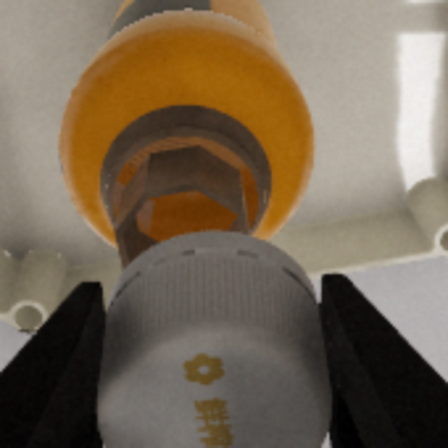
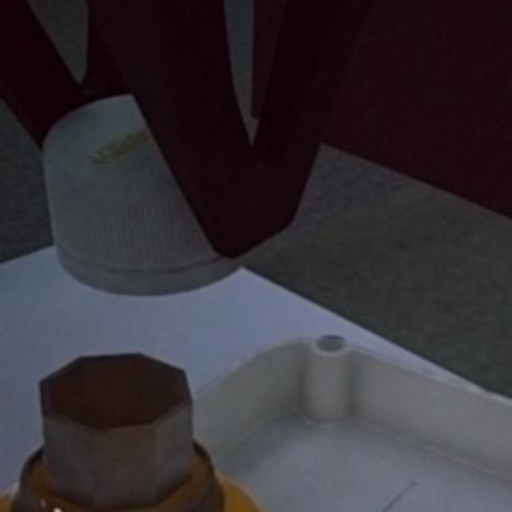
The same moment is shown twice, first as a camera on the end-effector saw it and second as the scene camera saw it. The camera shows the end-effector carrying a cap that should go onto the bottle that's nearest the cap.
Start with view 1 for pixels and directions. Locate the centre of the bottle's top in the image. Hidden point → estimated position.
(183, 245)

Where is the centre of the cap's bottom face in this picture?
(213, 315)

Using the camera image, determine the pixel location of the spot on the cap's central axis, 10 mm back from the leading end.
(214, 368)

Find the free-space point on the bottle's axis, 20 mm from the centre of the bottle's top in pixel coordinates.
(181, 313)

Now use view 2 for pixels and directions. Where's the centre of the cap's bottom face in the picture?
(159, 242)

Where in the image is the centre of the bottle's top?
(116, 391)

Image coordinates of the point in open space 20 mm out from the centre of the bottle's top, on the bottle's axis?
(112, 287)

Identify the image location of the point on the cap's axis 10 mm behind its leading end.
(152, 187)

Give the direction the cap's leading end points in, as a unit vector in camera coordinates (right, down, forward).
[-0.06, 0.80, 0.59]

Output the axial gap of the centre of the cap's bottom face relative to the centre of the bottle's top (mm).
28.1 mm

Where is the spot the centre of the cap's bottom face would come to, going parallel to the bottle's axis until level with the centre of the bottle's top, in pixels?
(161, 390)

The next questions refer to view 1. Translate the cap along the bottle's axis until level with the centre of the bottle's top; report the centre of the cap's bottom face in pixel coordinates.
(210, 218)

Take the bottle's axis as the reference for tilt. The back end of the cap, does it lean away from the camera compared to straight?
Yes

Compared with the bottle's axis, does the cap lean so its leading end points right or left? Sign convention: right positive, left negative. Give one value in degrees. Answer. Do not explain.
-0.1

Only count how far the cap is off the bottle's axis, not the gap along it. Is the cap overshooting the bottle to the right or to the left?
right

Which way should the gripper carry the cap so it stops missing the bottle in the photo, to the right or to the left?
It should carry it to the left.

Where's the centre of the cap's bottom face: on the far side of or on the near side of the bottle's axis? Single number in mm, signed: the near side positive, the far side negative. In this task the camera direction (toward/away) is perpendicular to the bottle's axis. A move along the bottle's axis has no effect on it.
5.6

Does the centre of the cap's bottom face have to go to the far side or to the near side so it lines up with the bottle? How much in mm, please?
far side, 5.6 mm
